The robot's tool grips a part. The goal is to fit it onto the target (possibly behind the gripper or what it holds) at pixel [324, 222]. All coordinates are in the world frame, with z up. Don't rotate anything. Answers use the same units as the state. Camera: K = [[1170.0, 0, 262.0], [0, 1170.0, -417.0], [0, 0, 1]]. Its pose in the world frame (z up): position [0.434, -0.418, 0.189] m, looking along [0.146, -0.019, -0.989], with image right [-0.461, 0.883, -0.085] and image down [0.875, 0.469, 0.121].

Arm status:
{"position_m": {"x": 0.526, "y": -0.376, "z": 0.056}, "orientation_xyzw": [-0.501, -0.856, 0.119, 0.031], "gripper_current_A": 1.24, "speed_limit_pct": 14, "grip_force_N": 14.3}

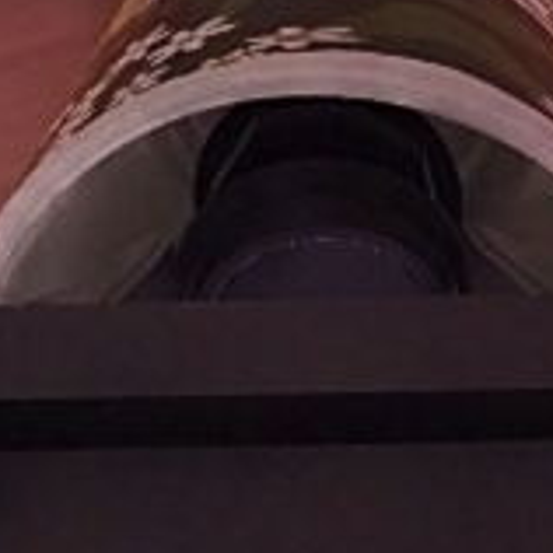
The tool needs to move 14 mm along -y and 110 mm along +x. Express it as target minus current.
{"x": 0.110, "y": -0.014, "z": 0.000}
